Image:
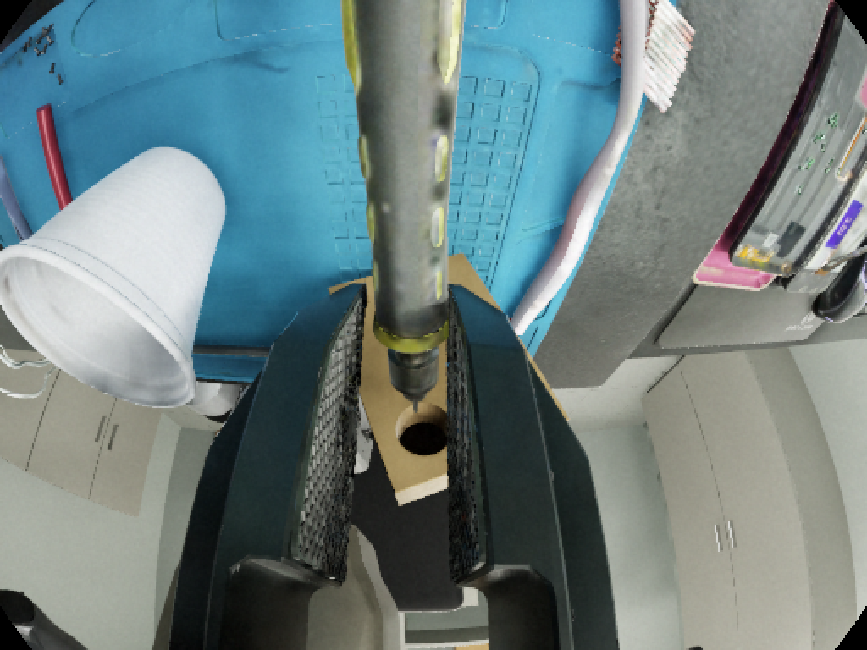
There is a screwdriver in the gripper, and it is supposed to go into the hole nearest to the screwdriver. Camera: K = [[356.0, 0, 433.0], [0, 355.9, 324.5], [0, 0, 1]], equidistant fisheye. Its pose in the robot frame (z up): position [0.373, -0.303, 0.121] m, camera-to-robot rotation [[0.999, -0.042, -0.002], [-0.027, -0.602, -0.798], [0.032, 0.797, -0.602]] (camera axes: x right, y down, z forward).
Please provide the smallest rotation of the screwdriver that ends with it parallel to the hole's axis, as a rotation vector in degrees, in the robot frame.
[13, -1, -1]
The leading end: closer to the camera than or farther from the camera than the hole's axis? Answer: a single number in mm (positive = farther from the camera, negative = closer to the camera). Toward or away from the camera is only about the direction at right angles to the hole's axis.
1
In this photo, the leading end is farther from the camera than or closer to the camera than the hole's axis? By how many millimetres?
Farther, 1 mm
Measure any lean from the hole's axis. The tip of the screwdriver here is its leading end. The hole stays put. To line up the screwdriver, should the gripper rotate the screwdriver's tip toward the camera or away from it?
Rotate the tip 13.1° away from the camera.
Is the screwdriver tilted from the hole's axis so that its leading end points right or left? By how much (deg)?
Right, 1.4°
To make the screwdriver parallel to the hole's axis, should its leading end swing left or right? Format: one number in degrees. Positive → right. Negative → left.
-1.4
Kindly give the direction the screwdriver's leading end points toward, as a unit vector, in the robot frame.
[-0.04, -0.97, 0.23]
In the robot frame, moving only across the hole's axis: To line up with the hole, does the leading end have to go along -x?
No
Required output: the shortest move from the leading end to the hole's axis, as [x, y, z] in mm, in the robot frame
[2.2, -0.1, 0.6]
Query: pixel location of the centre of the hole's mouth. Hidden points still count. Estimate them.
[424, 428]
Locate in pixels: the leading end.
[415, 411]
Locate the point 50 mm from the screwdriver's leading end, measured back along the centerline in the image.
[408, 214]
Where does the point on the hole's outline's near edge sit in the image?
[424, 455]
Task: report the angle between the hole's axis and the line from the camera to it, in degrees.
20.5°
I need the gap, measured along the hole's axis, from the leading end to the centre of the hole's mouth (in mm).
10 mm
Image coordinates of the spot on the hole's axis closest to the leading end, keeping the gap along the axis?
[424, 413]
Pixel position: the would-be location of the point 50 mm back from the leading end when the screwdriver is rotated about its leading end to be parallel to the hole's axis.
[414, 256]
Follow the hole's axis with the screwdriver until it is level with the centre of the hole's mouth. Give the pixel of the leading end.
[416, 426]
